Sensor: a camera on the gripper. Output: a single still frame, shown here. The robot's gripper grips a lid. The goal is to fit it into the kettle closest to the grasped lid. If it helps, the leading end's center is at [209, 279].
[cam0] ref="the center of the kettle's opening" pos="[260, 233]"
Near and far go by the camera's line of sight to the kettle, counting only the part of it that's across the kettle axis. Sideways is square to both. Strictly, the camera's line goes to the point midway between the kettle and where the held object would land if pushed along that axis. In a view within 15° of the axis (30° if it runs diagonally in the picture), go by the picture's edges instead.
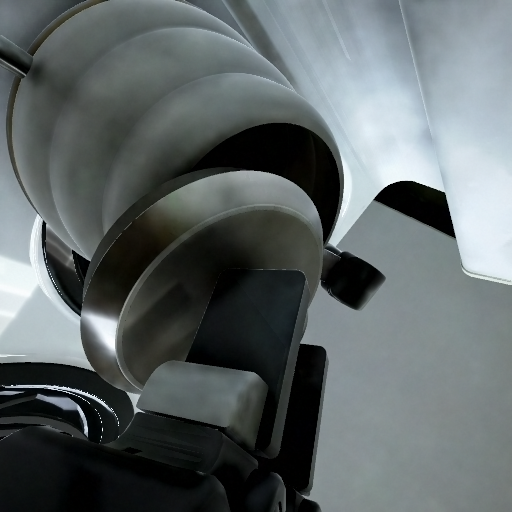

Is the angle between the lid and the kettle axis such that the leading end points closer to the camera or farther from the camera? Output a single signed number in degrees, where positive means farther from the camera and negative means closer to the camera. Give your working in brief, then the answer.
Leading end at [209, 279]
10 mm back along its center line: [224, 296]
If it were straight, that would be at [224, 296]
The difference has a component of 0.2 px closer to the camera
At about 2.04 px/mm, that's 0.2 / 2.04 = 0.1 mm
Its rear end leans asin(0.1 / 10) = 1° that way, so its leading end points farther from the camera
=> 1
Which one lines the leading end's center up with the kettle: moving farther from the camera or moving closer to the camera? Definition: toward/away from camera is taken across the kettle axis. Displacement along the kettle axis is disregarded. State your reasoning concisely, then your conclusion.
Leading end at [209, 279], kettle at [260, 233]
Gap along the axis ≈ 5.5 mm
Pushed straight in, it lands at [202, 271]
Its miss has a component of 15.7 px closer to the camera
Scale that way ≈ 1.95 px/mm
Offset = 15.7 / 1.95 = 8.1 mm
=> farther
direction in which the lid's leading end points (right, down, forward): [-0.55, -0.50, 0.66]
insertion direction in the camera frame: [-0.56, -0.50, 0.66]
